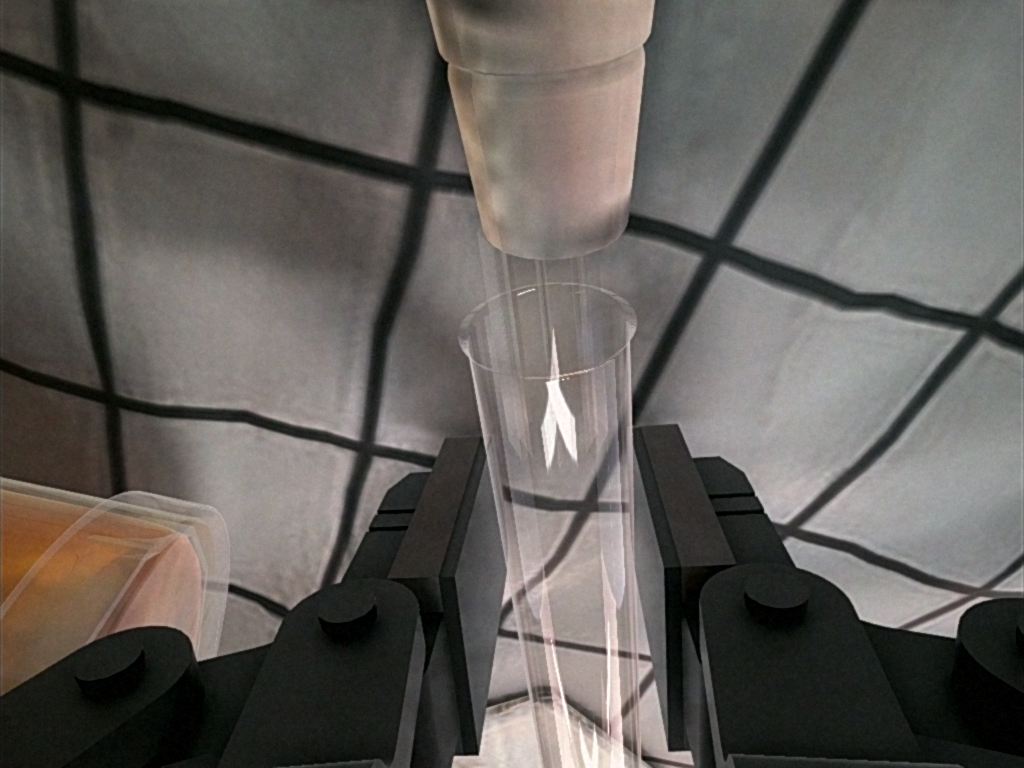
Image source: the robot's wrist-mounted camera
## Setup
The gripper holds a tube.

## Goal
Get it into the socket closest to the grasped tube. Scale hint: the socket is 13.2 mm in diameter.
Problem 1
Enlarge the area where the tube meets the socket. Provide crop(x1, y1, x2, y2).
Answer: crop(360, 80, 770, 490)
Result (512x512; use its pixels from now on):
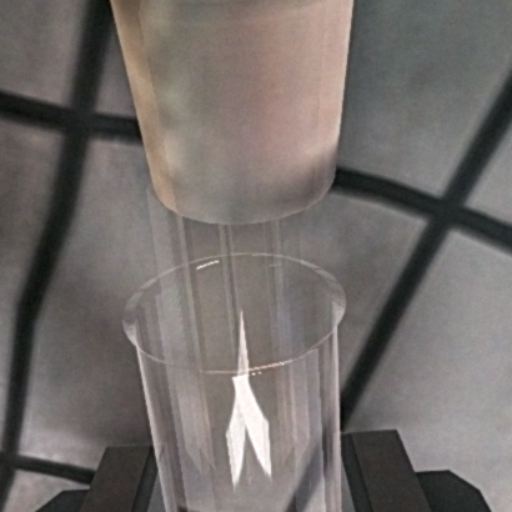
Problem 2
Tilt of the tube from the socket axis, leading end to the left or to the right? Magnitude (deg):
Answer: Left, 1°
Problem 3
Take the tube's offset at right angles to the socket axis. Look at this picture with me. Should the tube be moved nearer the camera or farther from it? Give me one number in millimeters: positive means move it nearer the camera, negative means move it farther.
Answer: +3.0 mm
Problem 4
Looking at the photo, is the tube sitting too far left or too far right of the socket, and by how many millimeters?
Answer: Too far left, 1.9 mm
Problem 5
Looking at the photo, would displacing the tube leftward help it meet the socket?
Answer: No
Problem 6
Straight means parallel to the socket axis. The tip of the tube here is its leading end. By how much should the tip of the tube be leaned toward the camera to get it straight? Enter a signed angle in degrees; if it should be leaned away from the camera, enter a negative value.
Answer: 5°
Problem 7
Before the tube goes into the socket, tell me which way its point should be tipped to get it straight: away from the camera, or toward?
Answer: Toward
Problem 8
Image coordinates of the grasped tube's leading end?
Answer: (220, 180)
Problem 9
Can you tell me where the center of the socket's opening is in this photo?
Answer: (243, 180)
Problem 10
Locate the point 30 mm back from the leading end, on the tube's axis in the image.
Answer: (248, 449)
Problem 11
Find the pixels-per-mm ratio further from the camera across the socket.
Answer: 5.8
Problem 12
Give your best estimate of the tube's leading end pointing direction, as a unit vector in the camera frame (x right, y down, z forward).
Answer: [-0.11, -0.81, -0.57]
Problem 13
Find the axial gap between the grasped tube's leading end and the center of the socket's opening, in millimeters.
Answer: 1.4 mm
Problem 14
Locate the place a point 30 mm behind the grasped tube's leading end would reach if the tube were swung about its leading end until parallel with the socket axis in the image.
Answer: (240, 433)
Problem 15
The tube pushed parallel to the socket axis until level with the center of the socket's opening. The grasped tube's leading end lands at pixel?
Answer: (219, 165)
